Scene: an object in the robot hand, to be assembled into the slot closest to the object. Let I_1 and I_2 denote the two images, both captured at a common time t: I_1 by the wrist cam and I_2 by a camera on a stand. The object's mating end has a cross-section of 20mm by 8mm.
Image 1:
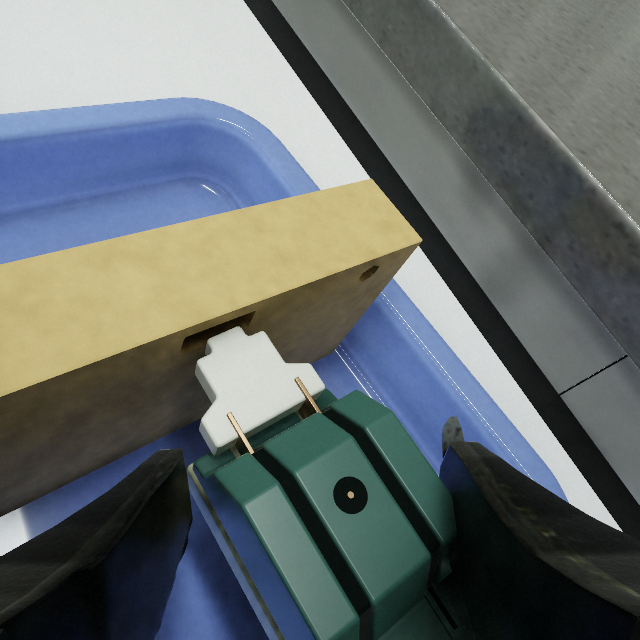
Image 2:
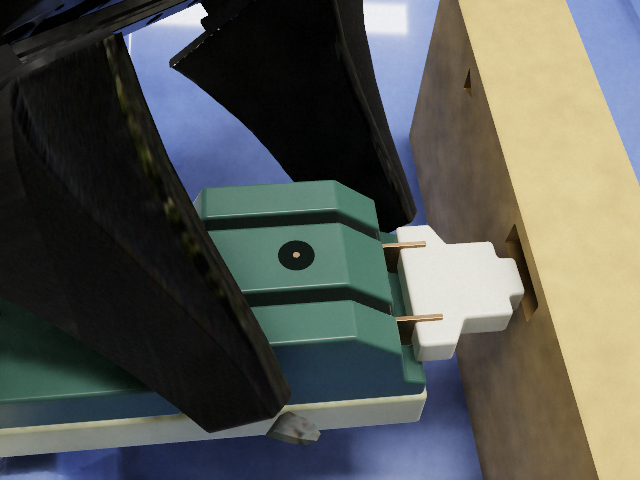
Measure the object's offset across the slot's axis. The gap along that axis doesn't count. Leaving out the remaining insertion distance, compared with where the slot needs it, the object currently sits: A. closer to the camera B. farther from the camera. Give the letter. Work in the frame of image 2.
B
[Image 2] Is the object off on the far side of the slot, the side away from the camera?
Yes
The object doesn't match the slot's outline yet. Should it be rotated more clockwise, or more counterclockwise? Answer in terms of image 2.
It should be rotated more clockwise.
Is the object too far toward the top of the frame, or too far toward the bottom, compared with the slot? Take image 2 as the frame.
Too far toward the bottom
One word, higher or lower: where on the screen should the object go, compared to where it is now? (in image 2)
higher
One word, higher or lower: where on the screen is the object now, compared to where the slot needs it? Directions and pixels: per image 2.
lower
